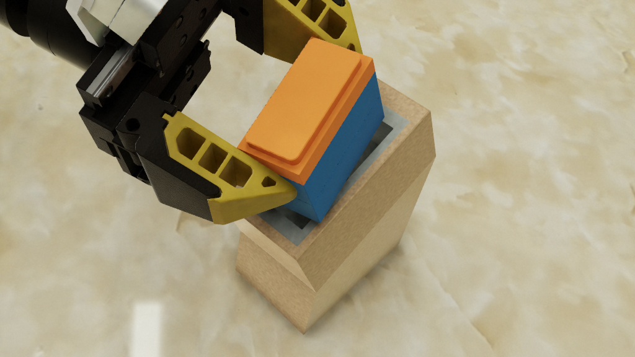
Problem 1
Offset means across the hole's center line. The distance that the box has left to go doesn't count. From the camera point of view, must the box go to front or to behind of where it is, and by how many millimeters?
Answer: To behind, 2.4 mm

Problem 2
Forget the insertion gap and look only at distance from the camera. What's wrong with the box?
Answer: Too close to the camera.

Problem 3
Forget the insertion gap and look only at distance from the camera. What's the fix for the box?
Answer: Move it away from the camera.

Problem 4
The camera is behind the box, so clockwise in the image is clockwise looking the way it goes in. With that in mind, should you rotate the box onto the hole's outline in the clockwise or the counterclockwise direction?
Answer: Rotate it in the clockwise direction.

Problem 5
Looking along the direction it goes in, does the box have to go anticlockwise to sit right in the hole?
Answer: No

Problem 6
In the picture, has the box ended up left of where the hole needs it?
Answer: No

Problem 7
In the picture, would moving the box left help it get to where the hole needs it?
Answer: Yes
